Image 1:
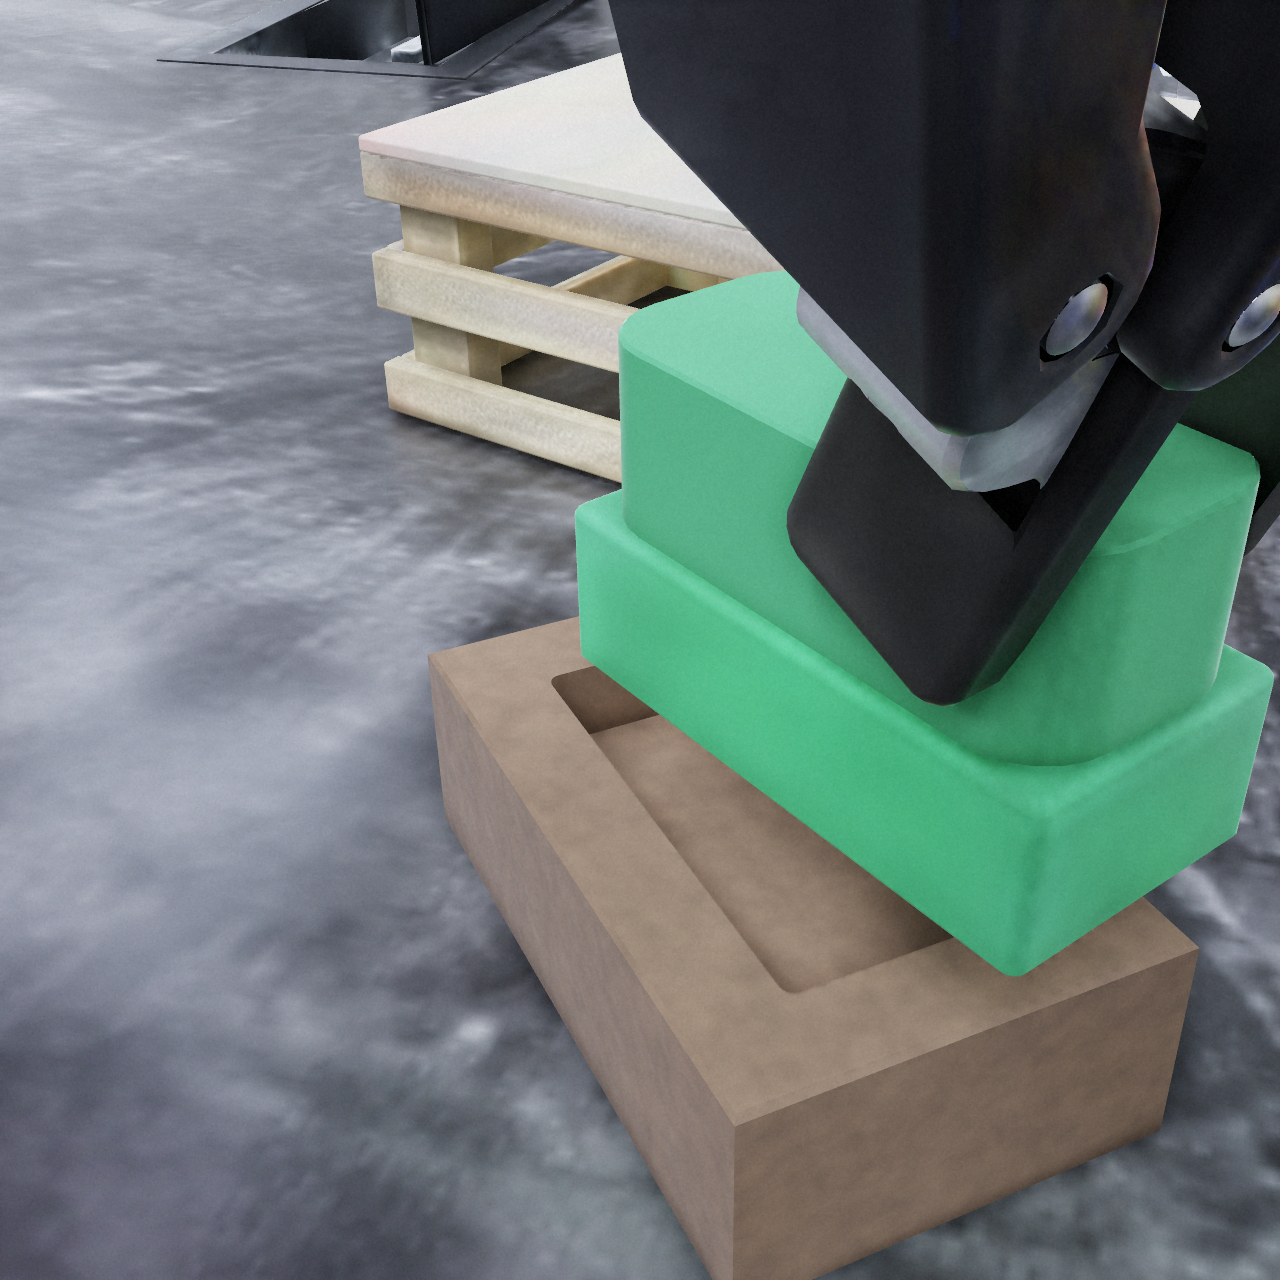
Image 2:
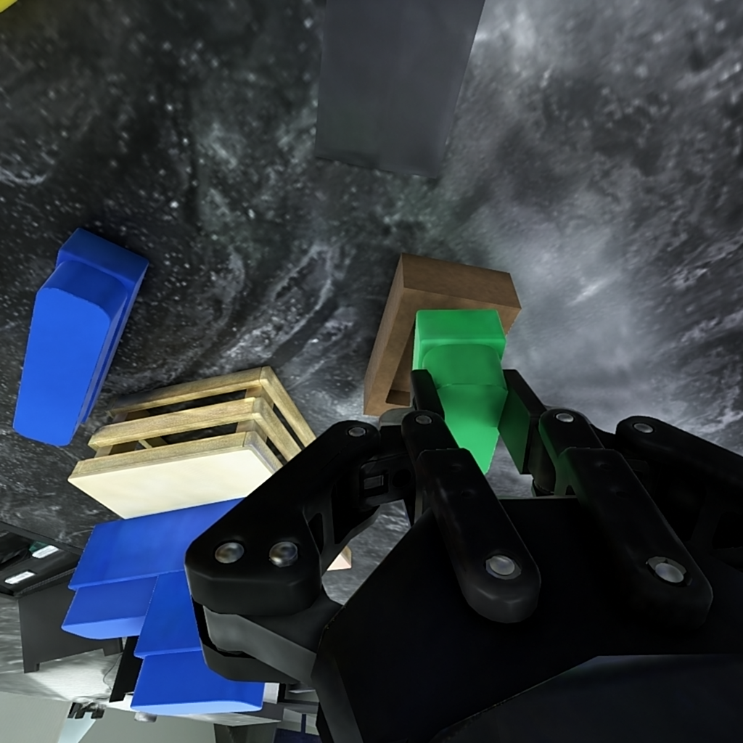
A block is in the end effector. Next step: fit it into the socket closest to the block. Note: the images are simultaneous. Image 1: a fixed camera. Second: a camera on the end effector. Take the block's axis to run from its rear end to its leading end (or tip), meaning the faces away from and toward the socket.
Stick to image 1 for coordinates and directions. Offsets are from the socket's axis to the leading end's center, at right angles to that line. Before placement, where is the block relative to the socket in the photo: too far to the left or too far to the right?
It's too far to the right.
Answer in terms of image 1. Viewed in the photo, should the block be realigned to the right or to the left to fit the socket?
Left
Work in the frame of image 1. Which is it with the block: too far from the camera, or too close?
Too close to the camera, 18.2 mm.
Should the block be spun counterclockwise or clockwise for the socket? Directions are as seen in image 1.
Clockwise
